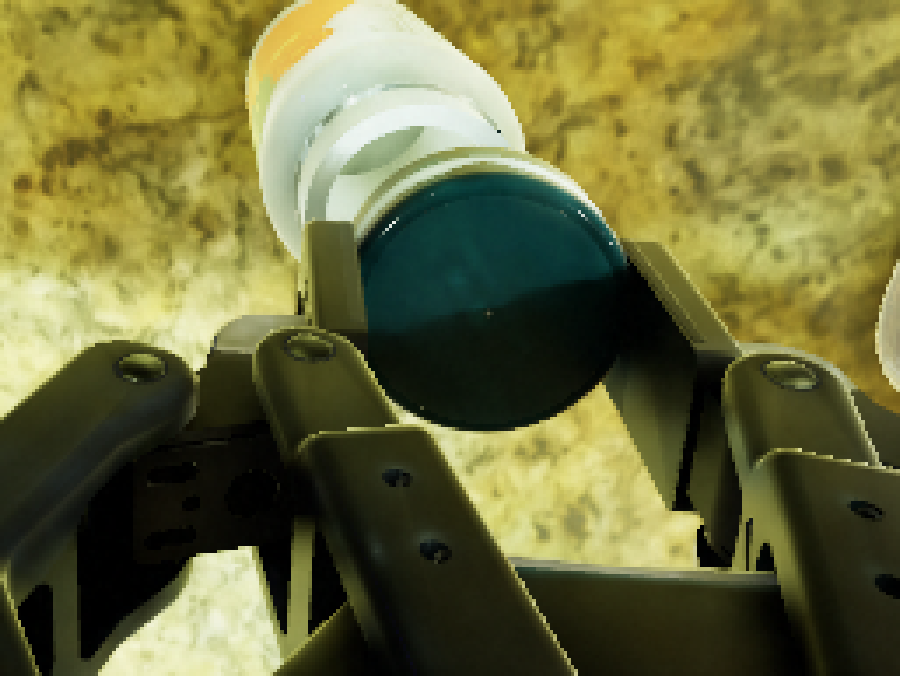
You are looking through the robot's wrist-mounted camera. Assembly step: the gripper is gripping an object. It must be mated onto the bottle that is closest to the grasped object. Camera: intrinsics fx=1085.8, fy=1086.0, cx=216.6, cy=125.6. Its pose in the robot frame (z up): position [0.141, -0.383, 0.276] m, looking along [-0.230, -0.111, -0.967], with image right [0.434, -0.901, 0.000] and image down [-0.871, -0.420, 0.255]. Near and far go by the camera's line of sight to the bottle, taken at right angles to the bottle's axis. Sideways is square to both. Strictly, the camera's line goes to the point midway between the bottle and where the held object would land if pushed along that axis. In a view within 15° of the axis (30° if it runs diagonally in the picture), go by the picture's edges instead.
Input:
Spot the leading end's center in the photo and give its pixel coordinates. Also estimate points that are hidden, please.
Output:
(473, 270)

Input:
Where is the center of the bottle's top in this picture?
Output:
(418, 215)

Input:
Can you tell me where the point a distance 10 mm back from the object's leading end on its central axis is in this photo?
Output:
(483, 299)

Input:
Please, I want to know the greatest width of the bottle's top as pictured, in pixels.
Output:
230 px

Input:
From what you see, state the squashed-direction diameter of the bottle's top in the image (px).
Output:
211 px

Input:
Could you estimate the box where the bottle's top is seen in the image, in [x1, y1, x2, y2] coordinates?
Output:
[306, 106, 531, 318]

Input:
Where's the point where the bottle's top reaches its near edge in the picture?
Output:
(363, 119)

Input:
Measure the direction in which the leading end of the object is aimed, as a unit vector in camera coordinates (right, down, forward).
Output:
[0.08, -0.29, 0.95]

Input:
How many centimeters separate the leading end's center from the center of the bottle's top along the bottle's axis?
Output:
1.81 cm

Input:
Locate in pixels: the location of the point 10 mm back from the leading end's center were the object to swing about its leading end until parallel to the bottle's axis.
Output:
(489, 297)

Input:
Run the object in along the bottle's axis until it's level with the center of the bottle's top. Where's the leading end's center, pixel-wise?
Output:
(448, 229)

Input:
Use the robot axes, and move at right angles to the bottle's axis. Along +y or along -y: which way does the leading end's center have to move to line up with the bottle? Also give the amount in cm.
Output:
+y, 0.58 cm

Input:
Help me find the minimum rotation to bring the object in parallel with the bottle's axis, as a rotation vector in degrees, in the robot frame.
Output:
[3, 4, 0]

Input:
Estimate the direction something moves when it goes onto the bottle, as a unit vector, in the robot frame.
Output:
[0.00, 0.00, -1.00]

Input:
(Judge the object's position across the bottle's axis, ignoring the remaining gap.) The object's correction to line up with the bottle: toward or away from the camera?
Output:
Toward

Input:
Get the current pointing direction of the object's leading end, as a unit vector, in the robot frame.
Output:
[0.06, -0.06, -1.00]
